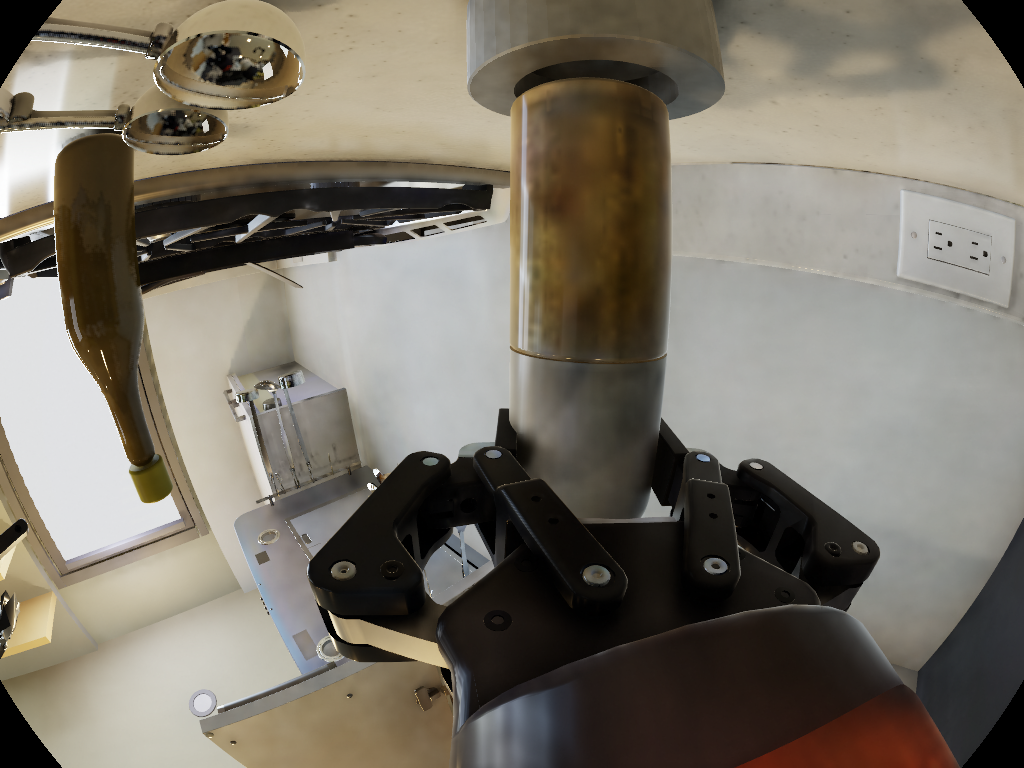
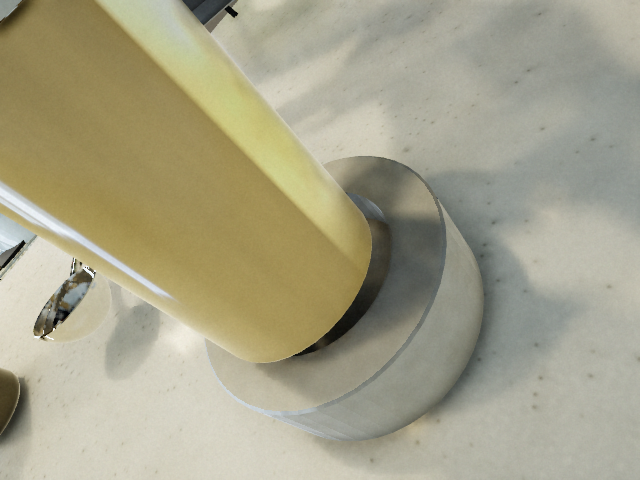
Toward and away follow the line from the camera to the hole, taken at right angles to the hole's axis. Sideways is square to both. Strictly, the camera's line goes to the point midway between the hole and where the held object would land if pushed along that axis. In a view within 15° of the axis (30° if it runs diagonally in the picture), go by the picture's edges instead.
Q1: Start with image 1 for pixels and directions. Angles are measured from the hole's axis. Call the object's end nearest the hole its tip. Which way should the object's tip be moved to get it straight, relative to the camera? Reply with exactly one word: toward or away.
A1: toward
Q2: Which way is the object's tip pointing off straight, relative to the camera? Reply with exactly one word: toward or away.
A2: away
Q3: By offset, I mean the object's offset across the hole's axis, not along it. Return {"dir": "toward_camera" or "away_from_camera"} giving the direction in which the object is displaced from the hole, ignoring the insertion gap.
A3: {"dir": "away_from_camera"}
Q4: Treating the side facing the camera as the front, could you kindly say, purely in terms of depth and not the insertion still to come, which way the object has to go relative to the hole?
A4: Toward the front
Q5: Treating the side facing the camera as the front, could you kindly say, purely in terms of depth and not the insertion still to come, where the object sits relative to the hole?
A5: Behind it
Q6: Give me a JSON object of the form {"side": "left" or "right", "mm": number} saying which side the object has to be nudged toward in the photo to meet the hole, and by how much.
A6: {"side": "right", "mm": 3}
